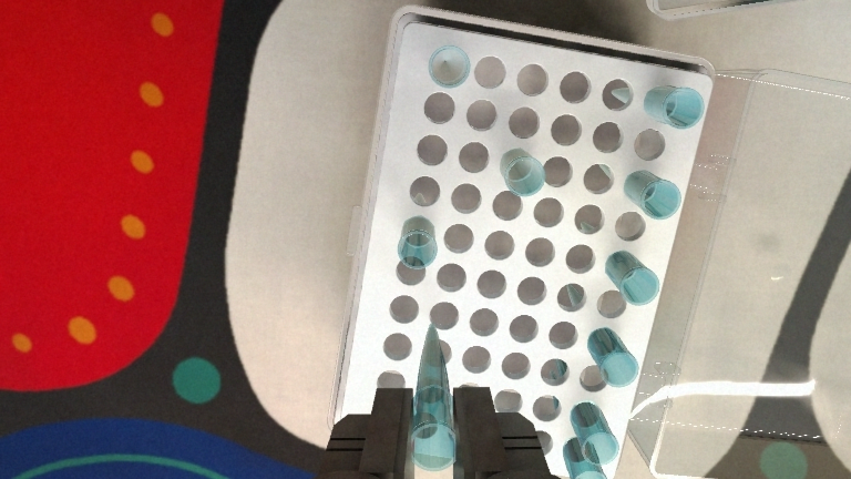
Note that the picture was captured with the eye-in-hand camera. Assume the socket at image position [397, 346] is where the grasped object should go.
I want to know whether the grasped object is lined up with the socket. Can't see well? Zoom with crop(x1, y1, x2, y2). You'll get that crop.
crop(340, 260, 480, 400)
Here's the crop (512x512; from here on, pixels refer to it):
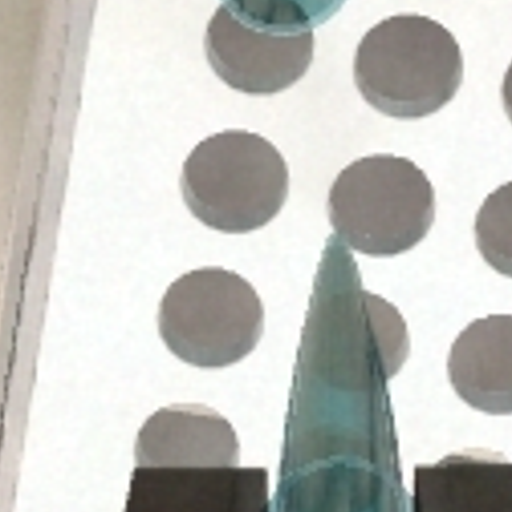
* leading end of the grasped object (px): [337, 241]
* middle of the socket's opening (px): [210, 317]
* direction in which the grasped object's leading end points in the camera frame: [0.00, -0.20, 0.98]
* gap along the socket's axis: 1.8 mm
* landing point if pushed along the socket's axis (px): [337, 232]

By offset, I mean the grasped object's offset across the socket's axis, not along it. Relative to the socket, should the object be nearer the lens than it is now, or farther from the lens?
Farther

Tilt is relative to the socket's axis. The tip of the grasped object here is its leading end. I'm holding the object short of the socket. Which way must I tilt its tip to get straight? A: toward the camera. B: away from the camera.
A

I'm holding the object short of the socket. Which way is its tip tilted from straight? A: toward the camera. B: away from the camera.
B

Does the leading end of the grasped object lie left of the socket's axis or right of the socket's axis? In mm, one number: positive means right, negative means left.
8.9

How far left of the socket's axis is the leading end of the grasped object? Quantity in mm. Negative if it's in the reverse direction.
-8.9
